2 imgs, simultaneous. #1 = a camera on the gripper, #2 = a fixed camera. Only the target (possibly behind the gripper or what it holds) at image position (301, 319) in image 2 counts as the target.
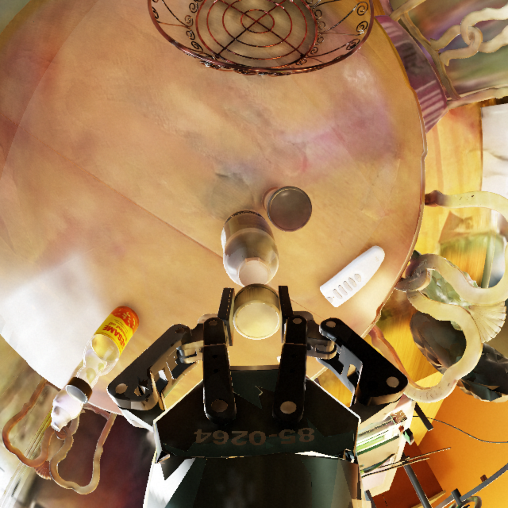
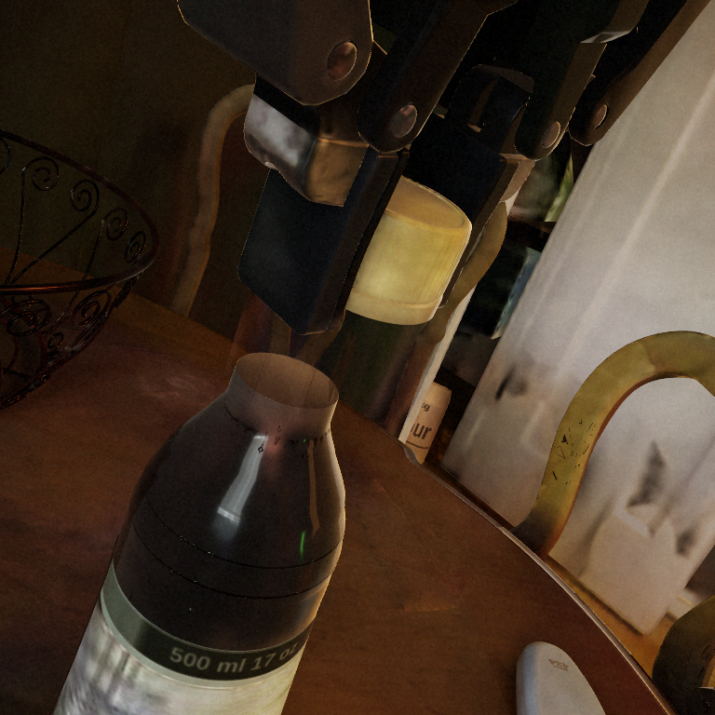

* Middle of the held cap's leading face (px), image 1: (256, 304)
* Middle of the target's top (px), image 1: (253, 281)
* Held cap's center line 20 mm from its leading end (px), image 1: (257, 320)
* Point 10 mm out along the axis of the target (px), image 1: (254, 286)
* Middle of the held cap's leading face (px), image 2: (361, 281)
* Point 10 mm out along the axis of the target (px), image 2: (315, 279)
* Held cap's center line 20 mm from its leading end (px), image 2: (397, 193)
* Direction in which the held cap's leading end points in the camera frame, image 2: [-0.35, 0.81, 0.46]
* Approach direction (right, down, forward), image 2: [-0.34, 0.86, 0.38]
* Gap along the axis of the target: 15 mm
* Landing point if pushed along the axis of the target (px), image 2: (337, 344)
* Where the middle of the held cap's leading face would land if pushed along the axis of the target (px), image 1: (255, 294)
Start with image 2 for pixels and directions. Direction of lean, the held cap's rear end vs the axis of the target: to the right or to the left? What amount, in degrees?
Right, 1 degree
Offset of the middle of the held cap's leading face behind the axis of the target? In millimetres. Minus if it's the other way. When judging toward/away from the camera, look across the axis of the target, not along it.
-7
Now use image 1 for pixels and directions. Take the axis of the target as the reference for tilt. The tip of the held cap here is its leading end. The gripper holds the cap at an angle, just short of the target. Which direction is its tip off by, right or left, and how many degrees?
Right, 3 degrees
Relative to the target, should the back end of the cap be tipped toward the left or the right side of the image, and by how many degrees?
Toward the right side, 3 degrees
